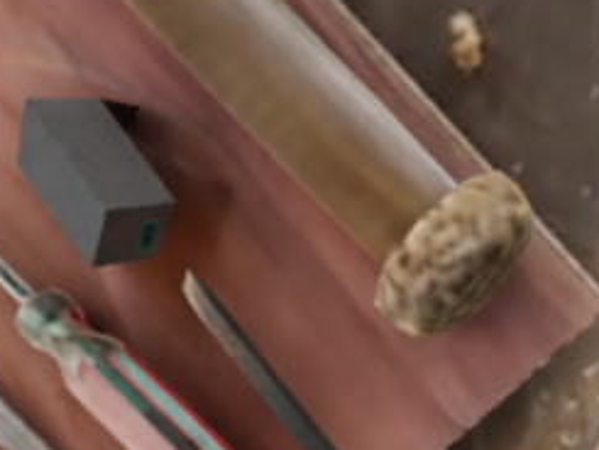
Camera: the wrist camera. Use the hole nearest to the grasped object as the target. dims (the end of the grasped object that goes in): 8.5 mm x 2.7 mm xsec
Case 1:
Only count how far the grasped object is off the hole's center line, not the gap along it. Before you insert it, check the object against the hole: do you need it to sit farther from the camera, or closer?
Closer
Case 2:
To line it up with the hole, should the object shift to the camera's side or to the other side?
the camera's side
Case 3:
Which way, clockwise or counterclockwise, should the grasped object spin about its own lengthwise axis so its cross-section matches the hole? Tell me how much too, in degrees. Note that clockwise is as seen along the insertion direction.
Hard to tell from this view: somewhere between 27° clockwise and 3° counterclockwise. A closer look or another angle would help.
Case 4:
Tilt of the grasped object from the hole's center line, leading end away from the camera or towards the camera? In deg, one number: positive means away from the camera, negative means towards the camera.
0
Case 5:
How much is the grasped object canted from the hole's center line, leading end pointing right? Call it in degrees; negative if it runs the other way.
-2
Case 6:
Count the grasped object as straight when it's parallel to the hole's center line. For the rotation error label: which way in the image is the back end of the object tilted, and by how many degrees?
Right, 2°
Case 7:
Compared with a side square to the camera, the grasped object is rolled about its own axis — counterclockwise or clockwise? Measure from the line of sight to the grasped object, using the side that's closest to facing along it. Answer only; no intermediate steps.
Clockwise
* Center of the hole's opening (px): (147, 236)
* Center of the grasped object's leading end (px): (186, 278)
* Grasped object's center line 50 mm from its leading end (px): (294, 417)
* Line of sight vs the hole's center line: 56°
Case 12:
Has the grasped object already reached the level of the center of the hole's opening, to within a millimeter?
No
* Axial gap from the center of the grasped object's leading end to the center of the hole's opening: 16 mm
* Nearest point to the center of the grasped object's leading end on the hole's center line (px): (178, 279)
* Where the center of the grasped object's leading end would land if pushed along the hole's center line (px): (154, 236)
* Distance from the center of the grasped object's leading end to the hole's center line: 2 mm
